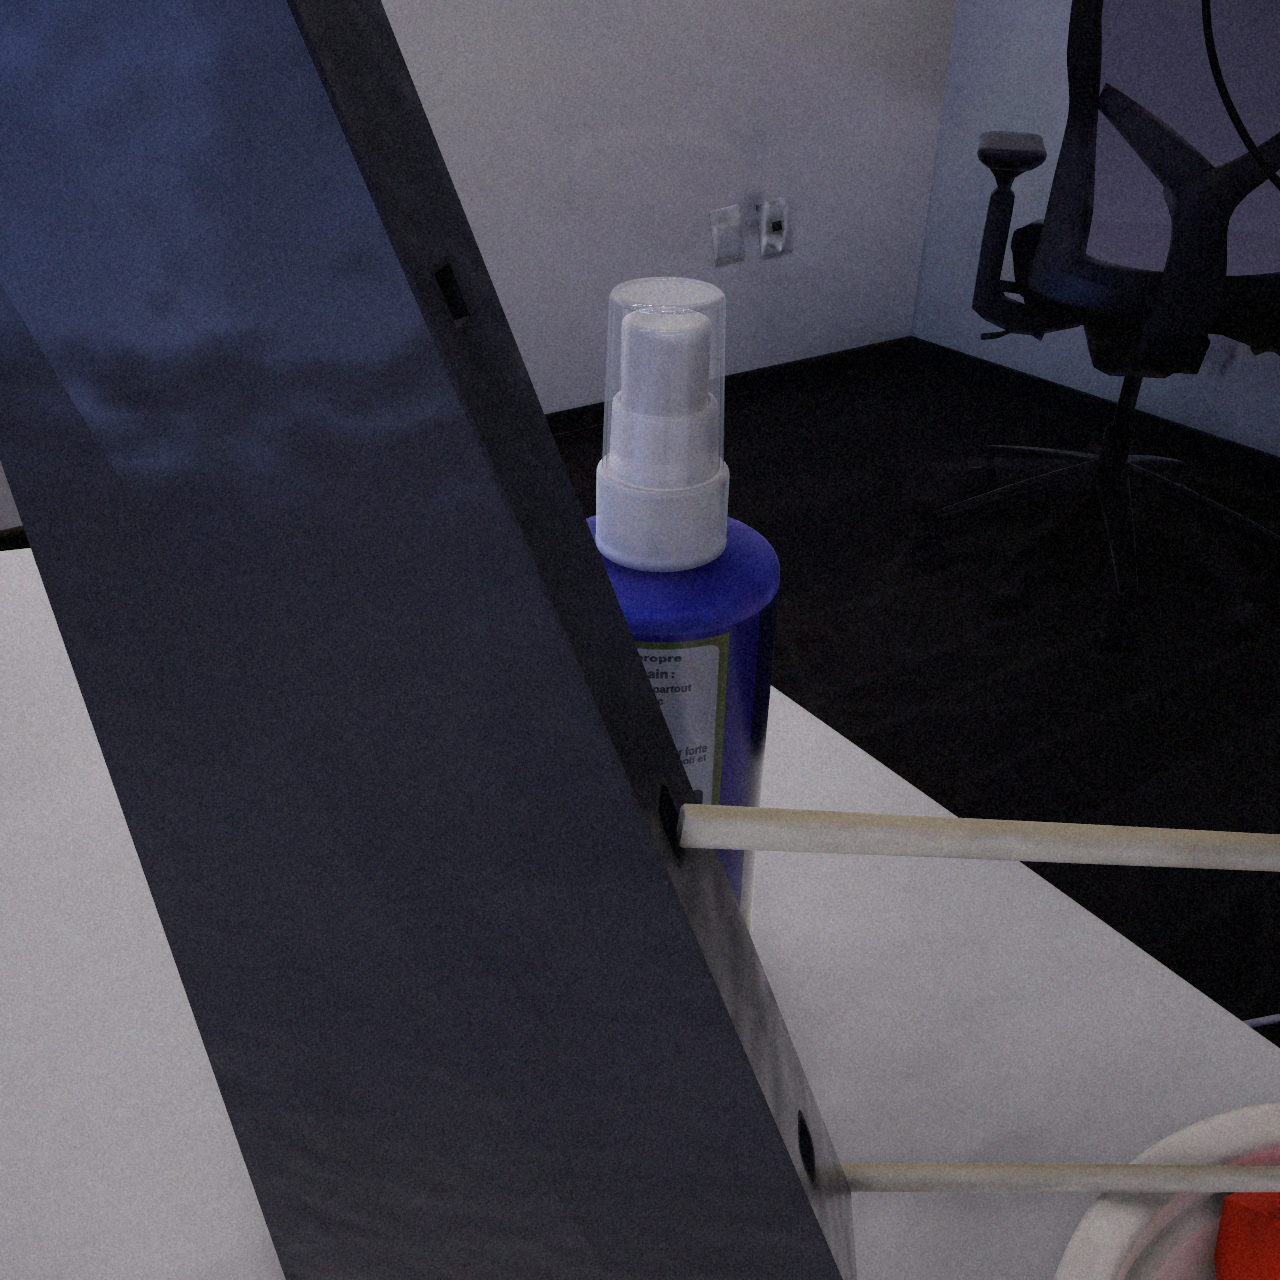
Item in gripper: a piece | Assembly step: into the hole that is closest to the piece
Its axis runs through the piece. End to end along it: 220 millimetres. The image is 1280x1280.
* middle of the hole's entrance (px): [670, 821]
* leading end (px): [680, 825]
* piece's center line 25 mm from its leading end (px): [863, 833]
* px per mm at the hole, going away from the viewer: 1.9
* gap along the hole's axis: 0.0018 m
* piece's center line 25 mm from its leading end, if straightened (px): [870, 787]
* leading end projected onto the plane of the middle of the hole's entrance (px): [666, 827]

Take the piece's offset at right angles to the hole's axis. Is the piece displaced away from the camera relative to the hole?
No

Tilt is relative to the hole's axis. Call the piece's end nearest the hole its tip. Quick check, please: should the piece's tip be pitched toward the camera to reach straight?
No

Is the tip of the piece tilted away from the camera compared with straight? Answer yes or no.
no

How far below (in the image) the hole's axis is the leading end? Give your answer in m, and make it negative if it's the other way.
0.0008

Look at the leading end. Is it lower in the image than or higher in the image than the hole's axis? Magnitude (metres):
lower, 0.0008 m
